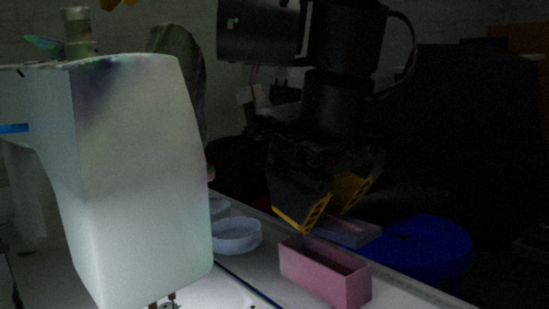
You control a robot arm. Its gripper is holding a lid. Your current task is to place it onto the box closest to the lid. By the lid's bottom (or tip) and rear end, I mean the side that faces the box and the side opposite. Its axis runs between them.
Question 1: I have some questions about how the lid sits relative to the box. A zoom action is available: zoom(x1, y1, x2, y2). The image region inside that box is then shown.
zoom(250, 129, 430, 309)
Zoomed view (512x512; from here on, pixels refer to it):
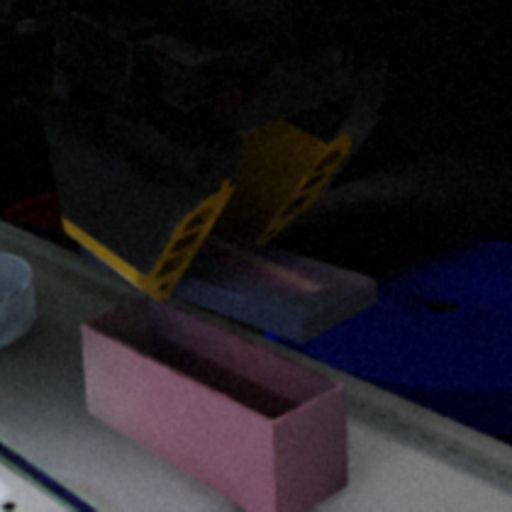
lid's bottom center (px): (219, 280)
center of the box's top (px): (204, 352)
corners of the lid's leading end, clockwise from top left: (80, 261), (155, 230), (377, 301), (302, 344)
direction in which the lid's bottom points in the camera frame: [0.08, 0.97, 0.24]
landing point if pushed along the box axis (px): (223, 347)
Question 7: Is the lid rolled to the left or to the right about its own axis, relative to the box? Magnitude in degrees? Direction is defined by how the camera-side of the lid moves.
right, 4°
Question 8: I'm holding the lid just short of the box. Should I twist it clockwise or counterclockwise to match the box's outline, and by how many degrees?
Clockwise, 4 degrees.
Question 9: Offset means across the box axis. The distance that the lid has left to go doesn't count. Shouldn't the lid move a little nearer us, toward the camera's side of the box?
Yes
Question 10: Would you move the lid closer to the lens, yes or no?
Yes
